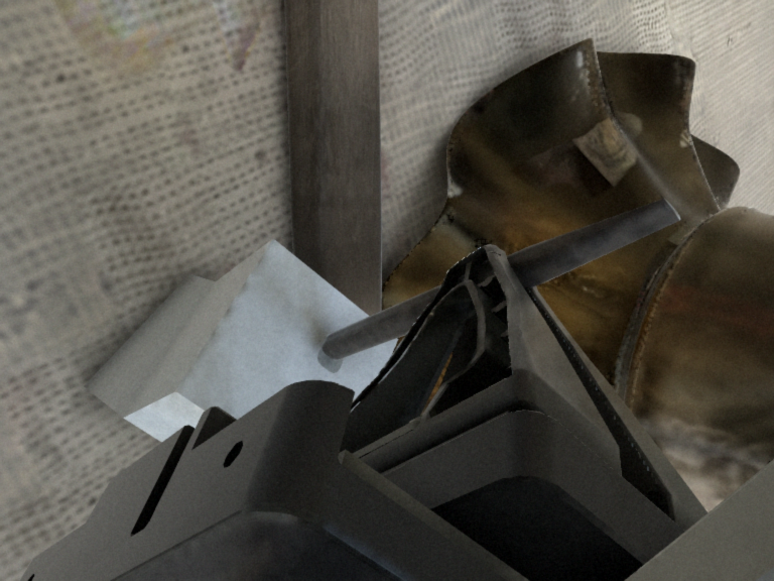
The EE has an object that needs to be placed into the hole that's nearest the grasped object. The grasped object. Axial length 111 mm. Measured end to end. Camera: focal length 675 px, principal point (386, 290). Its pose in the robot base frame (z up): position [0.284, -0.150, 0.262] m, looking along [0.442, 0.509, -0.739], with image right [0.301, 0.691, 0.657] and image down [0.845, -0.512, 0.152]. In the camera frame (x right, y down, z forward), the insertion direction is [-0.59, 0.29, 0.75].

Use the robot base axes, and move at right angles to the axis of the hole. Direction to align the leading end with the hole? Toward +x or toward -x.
+x
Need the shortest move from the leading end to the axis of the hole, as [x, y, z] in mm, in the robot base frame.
[2.3, -0.3, 1.1]
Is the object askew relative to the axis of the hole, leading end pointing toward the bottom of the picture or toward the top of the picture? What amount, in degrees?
up, 1°
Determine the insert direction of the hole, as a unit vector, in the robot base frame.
[0.40, -0.18, -0.90]
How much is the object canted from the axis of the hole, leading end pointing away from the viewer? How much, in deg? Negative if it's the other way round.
0
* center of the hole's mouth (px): (331, 357)
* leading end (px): (331, 347)
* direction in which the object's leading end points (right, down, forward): [-0.60, 0.28, 0.75]
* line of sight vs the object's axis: 35°
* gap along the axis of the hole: 3 mm
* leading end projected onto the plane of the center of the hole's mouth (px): (326, 349)
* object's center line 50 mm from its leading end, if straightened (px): (440, 301)
